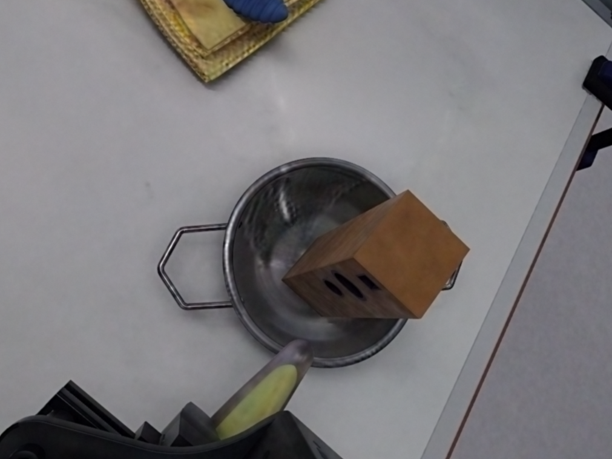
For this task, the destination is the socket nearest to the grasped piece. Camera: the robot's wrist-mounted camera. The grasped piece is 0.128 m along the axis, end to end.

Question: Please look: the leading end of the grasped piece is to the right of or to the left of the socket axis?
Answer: right
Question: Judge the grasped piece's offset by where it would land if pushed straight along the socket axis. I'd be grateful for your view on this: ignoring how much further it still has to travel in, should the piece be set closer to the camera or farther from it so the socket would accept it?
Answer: closer
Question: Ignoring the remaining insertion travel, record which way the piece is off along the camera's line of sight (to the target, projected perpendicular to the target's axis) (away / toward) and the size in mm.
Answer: Away, 3 mm
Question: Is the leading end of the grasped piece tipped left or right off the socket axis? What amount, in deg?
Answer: right, 3 deg
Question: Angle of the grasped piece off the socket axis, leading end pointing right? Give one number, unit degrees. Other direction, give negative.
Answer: 3
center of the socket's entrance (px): (349,285)
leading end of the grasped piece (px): (309,342)
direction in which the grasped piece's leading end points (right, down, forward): [0.67, -0.70, 0.24]
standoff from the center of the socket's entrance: 24 mm
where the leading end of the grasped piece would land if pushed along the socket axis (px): (351,290)
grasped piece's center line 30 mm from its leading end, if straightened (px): (252,414)
